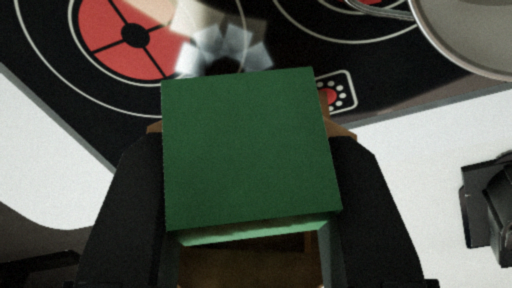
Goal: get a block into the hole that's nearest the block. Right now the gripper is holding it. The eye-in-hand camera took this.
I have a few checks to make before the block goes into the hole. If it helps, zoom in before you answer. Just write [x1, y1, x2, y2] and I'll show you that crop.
[130, 68, 350, 288]
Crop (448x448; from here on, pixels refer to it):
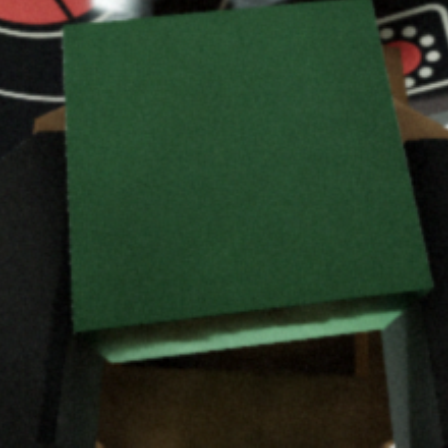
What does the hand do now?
Turn the block 10° clockwise, as seen from its tail end. Then slide it straight in.
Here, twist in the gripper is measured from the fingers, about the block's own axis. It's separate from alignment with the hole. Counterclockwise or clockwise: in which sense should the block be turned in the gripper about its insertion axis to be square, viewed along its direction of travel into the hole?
Clockwise
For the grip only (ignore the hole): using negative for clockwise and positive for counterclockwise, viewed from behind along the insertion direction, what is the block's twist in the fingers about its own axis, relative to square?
7°
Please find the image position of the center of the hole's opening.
(242, 246)
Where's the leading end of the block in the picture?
(235, 216)
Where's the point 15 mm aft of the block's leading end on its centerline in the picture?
(236, 180)
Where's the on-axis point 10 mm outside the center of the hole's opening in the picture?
(242, 229)
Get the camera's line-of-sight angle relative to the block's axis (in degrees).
17
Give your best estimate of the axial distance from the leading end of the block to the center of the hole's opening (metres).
0.016
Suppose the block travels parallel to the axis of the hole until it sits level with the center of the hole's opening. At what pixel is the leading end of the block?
(237, 245)
